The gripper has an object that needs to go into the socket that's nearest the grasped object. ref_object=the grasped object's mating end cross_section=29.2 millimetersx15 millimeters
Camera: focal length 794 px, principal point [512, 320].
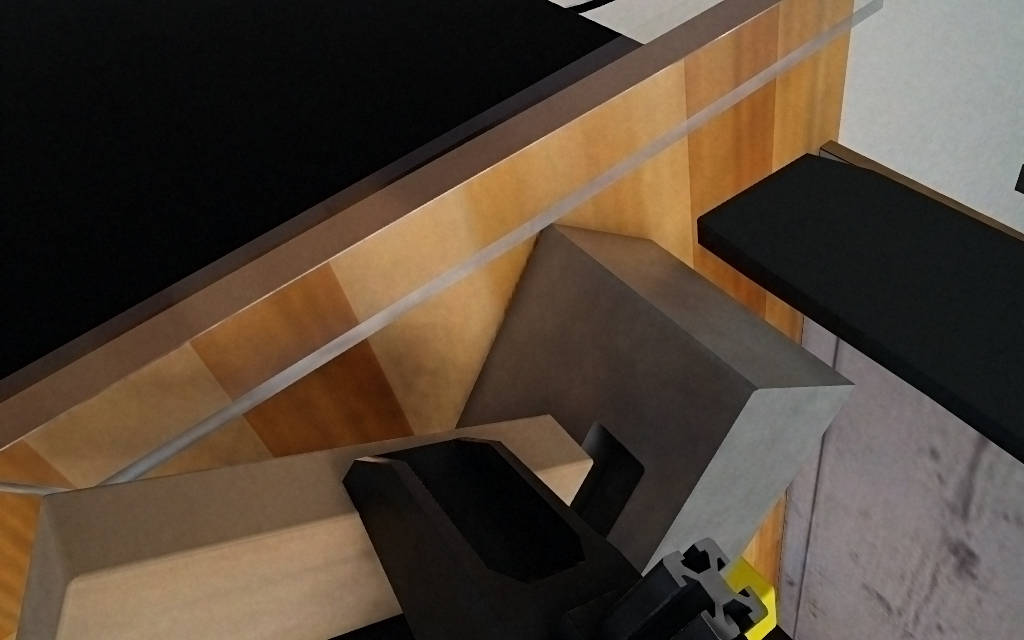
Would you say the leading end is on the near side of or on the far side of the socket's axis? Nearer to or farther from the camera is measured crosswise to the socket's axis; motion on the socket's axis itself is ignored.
Far side
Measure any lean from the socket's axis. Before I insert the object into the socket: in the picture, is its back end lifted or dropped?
Dropped
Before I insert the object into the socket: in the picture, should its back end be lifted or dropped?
Lifted
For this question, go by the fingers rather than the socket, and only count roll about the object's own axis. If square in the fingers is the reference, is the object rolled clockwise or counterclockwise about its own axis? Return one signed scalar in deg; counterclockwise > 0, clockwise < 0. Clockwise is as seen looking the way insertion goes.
10
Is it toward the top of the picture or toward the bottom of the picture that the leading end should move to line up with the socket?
Down
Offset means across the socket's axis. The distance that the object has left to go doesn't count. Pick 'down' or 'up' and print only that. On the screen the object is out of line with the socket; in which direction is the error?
up
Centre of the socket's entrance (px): [588, 499]
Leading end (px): [543, 491]
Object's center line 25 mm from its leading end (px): [444, 511]
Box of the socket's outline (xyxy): [538, 418, 646, 580]
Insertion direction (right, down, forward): [0.74, 0.04, 0.67]
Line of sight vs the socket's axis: 43 deg
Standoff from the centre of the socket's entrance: 10.1 mm
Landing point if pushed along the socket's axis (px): [577, 485]
